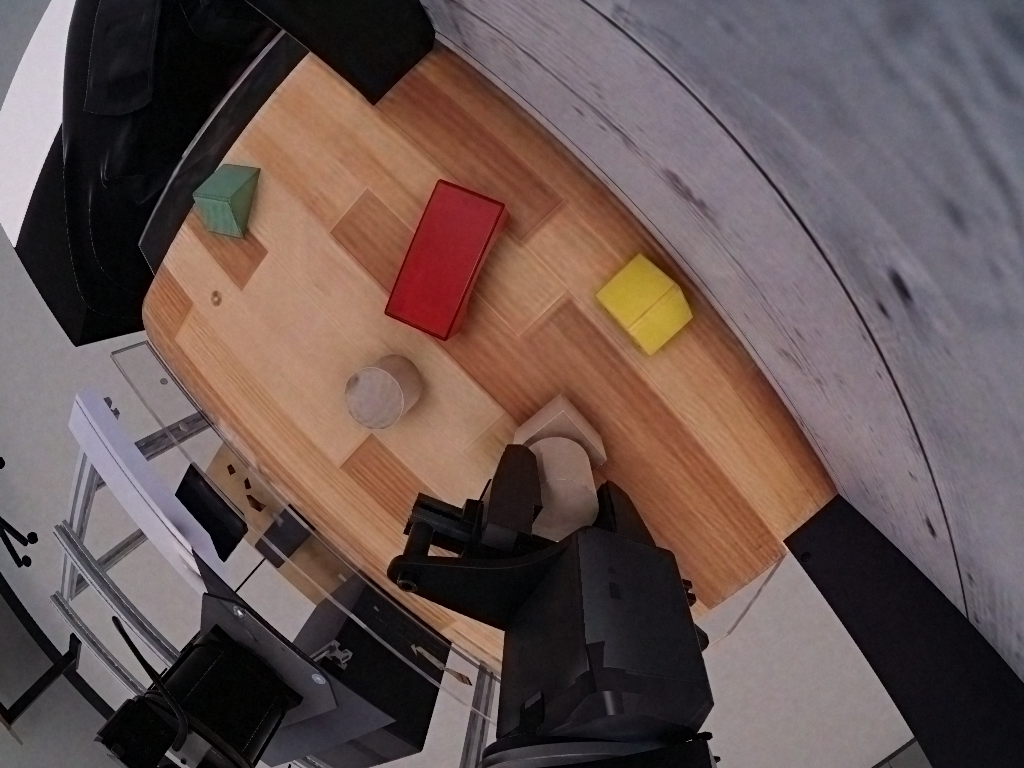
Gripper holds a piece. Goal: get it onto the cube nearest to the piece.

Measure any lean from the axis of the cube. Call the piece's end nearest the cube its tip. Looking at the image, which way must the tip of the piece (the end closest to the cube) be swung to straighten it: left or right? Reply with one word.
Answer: right
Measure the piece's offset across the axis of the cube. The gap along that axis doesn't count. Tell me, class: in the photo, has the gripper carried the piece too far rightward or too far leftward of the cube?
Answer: It has carried it too far leftward.
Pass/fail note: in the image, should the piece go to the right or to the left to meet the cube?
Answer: To the right
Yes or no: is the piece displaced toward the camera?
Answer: No
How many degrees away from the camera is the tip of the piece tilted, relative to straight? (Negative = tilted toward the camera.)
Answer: -9°
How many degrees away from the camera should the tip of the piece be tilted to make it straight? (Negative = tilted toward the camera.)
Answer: 9°
